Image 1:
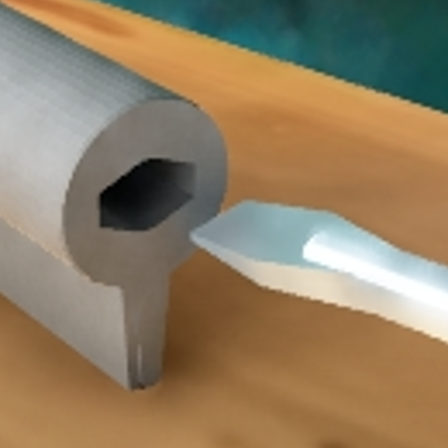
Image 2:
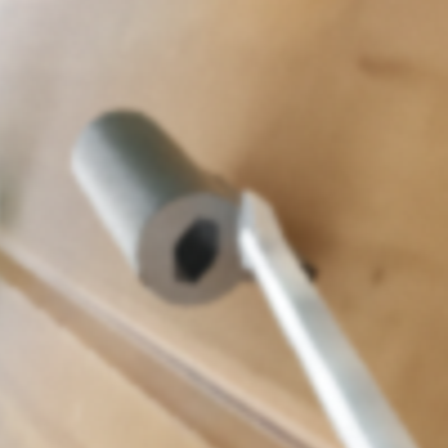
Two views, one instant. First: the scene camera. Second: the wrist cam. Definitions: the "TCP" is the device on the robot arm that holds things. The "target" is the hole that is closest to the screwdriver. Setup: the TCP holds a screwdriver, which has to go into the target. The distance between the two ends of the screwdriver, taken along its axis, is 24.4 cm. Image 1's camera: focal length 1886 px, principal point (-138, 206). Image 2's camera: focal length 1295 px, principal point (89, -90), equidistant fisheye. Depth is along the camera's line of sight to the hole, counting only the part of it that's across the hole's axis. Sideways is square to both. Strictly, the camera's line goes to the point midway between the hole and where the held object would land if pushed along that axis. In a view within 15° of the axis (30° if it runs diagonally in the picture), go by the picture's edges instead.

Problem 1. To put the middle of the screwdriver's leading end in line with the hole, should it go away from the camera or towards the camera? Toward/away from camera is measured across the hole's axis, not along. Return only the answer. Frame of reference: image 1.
towards

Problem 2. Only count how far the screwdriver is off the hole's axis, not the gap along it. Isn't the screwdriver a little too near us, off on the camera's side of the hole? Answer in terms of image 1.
No

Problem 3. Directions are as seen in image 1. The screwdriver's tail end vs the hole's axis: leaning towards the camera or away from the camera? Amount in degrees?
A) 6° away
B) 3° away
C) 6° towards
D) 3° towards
C

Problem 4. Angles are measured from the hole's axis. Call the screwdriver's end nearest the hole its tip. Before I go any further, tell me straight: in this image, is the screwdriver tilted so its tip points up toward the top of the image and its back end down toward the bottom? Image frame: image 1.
No

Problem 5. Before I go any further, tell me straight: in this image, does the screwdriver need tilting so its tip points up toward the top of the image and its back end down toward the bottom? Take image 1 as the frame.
Yes

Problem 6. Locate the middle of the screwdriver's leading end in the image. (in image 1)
(218, 220)

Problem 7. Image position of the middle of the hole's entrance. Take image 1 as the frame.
(147, 195)

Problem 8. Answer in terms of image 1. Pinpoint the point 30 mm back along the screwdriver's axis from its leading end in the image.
(433, 298)

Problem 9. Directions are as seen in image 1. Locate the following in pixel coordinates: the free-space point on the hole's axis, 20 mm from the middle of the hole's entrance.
(281, 277)

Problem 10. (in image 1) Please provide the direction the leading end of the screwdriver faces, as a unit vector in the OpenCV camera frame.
[-0.44, -0.22, 0.87]

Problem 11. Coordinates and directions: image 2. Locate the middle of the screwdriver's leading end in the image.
(243, 212)

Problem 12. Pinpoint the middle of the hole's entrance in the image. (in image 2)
(196, 251)

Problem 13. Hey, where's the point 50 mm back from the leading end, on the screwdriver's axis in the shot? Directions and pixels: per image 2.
(306, 321)

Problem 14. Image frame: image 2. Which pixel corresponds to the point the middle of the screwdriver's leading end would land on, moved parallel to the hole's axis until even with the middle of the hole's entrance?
(242, 211)

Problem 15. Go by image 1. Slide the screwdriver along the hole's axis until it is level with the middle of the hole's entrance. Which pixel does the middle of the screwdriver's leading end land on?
(216, 219)

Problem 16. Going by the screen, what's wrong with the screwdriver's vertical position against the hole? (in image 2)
It's high

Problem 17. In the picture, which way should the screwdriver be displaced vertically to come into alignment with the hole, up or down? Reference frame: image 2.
Down
